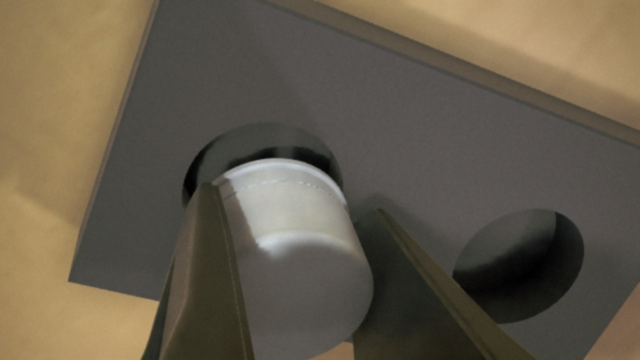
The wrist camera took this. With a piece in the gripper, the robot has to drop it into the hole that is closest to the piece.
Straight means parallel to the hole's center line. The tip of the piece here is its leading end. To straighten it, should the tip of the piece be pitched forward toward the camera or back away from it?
The tip should be pitched back away from the camera.
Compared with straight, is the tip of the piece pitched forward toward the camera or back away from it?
The tip is pitched forward toward the camera.
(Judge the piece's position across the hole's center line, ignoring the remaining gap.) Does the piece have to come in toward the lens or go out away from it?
in
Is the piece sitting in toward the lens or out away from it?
out
